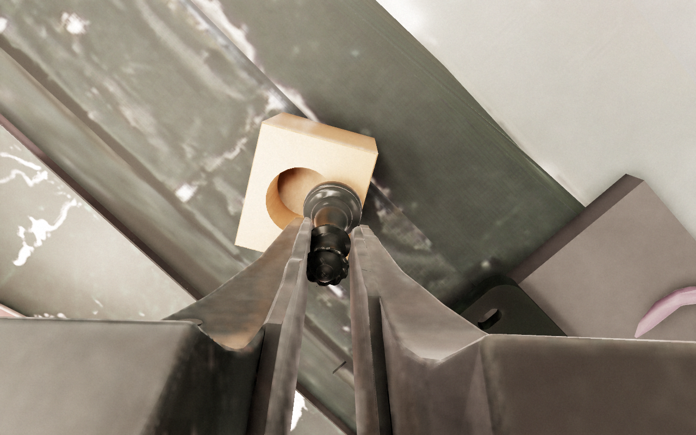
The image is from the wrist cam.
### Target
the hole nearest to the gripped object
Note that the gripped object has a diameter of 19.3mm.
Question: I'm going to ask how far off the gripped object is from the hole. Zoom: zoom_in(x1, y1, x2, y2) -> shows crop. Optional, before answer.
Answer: zoom_in(230, 90, 490, 350)
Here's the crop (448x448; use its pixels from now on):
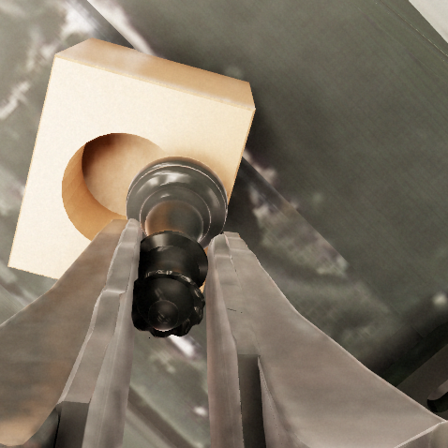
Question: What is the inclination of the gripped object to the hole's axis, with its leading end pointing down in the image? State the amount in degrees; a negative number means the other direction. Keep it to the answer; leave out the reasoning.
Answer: -12
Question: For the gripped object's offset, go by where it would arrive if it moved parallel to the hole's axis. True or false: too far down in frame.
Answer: True
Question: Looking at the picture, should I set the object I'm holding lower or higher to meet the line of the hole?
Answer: higher
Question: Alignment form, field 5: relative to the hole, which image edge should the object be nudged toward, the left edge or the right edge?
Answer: Left edge
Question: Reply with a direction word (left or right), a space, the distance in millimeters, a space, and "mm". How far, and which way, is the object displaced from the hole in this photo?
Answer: right 11.0 mm
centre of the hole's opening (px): [121, 192]
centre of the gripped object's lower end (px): [177, 201]
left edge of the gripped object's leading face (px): [127, 200]
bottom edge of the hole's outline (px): [123, 250]
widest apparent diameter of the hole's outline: 121 px
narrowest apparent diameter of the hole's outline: 116 px
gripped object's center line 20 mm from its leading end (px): [171, 252]
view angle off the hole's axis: 15 degrees
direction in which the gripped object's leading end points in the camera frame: [0.03, -0.46, 0.89]
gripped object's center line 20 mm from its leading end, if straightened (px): [171, 230]
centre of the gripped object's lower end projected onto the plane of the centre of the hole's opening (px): [178, 197]
